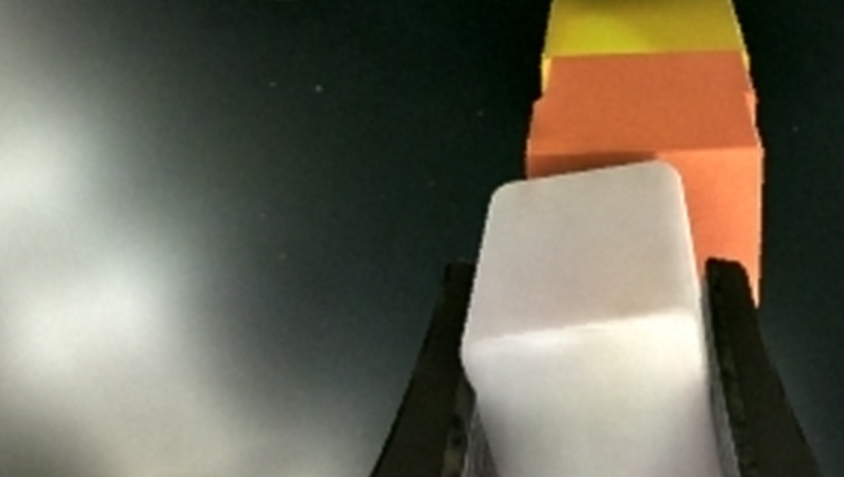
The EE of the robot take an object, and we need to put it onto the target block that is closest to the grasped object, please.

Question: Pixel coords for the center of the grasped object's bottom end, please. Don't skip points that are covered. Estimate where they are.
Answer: (602, 263)
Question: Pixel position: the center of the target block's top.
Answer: (646, 253)
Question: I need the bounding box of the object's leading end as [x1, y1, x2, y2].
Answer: [486, 153, 708, 361]
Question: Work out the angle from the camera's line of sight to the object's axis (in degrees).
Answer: 38°
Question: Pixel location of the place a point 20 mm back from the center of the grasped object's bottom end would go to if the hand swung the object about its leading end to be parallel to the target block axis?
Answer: (599, 364)
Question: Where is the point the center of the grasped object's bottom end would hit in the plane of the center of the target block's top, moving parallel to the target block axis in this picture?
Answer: (602, 252)
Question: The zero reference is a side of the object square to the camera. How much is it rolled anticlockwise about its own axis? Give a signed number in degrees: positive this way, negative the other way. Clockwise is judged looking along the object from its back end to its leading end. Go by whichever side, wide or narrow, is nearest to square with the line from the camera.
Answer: +11
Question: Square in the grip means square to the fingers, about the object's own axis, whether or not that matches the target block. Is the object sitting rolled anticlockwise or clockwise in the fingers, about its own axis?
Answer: anticlockwise
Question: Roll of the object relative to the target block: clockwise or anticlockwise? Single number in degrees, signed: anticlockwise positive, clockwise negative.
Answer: +8
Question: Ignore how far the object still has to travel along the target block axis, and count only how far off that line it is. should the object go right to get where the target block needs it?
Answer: yes
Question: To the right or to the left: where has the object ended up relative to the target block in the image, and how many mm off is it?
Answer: To the left, 6.4 mm
